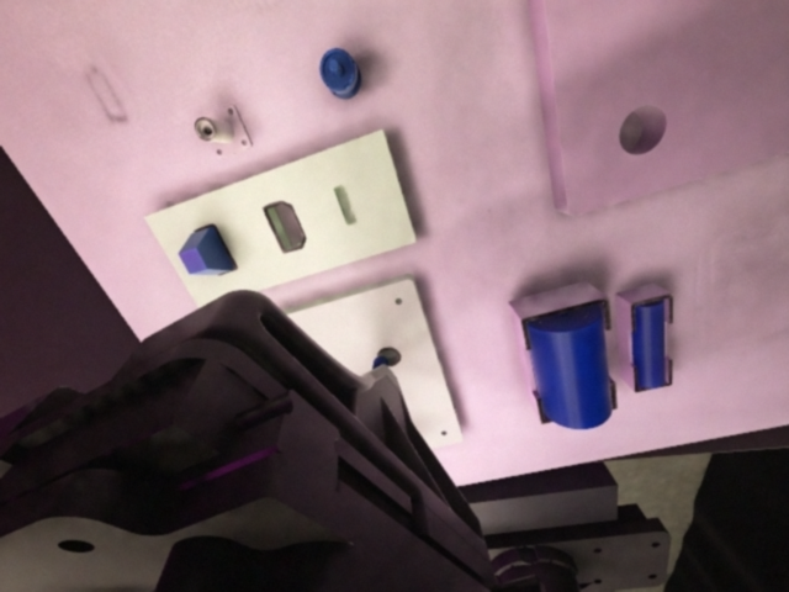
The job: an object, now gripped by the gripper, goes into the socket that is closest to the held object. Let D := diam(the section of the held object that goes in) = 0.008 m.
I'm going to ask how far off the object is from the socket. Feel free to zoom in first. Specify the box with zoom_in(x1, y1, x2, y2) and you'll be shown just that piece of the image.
zoom_in(340, 300, 470, 430)
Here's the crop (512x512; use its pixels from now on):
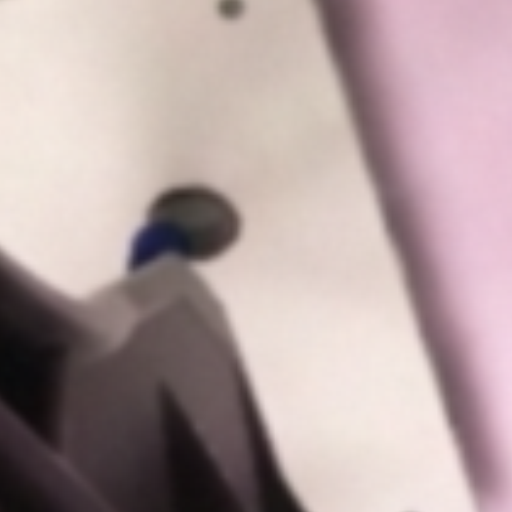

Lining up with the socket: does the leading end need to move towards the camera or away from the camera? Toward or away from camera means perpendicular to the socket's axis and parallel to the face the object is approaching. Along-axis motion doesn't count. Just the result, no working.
towards

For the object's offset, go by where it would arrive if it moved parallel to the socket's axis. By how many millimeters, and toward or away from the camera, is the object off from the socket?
2.7 mm away from the camera.

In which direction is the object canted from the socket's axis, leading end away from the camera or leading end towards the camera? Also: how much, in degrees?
Hard to tell from this view: somewhere between 15 degrees towards and 20 degrees away. I'd look again from closer, or from another side.

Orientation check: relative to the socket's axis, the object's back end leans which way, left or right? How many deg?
Can't tell exactly from this view: probably between 5 degrees left and 30 degrees right. I'd look again from closer, or from another side.

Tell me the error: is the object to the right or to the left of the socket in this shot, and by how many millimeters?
To the left, 4.0 millimeters

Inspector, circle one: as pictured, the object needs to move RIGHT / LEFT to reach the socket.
Right

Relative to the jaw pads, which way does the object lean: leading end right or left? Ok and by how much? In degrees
Can't tell exactly from this view: probably between 41 degrees left and 10 degrees right. A closer look or another angle would help.

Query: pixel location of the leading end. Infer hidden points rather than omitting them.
(161, 245)

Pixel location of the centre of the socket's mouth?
(193, 224)

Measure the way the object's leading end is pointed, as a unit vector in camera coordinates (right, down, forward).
[0.05, -0.34, 0.94]

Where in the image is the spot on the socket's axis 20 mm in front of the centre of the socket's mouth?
(185, 316)

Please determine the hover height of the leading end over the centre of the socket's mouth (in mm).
1.8 mm

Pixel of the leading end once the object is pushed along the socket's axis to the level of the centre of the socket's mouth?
(162, 238)

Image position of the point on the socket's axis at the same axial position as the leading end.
(192, 232)
